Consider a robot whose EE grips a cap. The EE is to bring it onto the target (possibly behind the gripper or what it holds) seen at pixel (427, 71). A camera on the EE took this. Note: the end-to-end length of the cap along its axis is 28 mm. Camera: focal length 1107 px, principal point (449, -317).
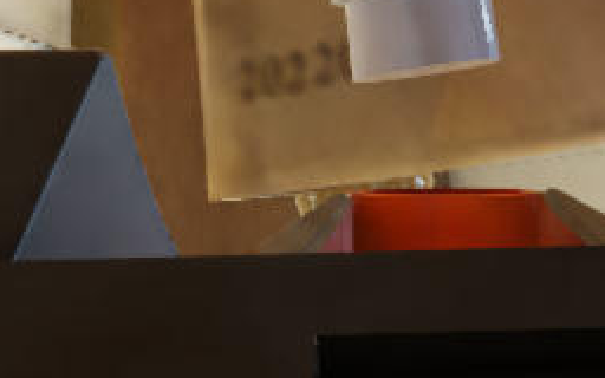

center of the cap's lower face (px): (445, 191)
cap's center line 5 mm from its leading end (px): (445, 231)
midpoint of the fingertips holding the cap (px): (436, 219)
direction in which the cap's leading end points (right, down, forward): [0.00, -0.92, 0.38]
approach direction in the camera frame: [-0.14, -0.91, 0.38]
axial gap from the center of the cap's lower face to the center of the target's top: 16.2 mm
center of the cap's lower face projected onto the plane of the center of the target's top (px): (429, 68)
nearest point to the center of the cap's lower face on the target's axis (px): (442, 190)
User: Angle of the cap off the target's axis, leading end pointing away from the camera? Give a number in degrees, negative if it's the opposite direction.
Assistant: 0.1
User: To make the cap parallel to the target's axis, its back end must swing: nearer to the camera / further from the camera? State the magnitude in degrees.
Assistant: further, 0.1°
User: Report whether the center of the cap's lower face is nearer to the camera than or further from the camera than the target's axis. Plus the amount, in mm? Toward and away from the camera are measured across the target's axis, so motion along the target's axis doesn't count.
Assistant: Hard to tell from this view: somewhere between 26.0 mm nearer and 2.0 mm nearer. A closer look or another angle would help.
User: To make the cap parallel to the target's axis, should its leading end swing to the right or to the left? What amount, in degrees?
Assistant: left, 8.2°
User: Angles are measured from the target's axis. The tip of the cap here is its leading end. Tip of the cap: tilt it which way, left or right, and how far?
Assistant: 8.2° to the left
